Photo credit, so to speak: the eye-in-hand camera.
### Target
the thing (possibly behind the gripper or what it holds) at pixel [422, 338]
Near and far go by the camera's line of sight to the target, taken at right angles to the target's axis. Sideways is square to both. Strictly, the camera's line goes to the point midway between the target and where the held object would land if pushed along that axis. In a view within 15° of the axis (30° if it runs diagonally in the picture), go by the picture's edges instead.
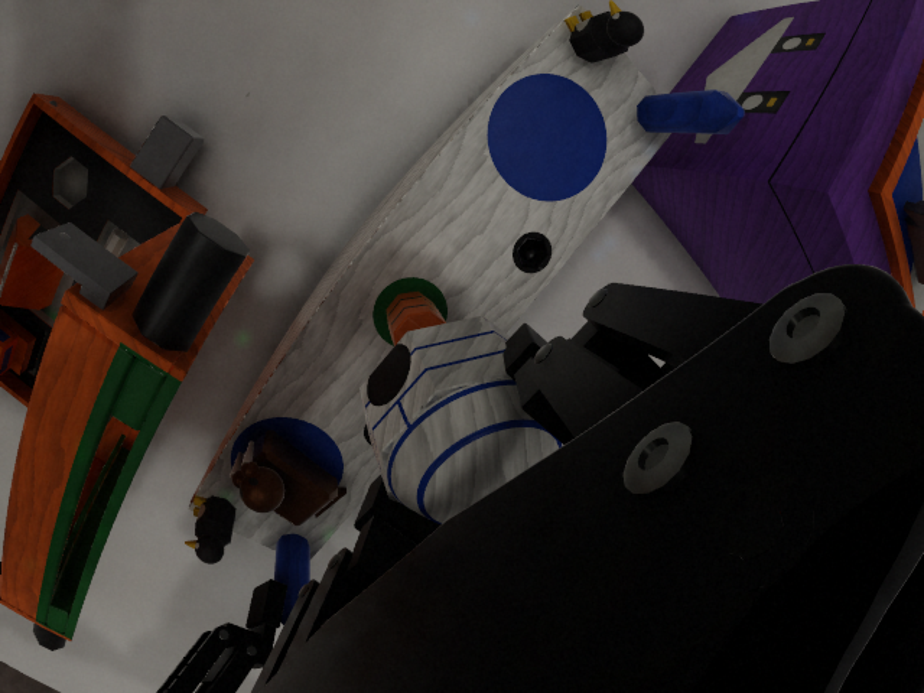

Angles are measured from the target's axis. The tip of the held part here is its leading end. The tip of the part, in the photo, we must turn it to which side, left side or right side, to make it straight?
right
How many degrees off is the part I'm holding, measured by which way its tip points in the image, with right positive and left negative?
-2°
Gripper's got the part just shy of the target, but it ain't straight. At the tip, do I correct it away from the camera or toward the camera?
Away
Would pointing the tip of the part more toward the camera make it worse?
Yes
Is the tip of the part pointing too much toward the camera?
Yes
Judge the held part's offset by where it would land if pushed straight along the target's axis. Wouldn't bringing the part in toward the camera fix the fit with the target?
Yes
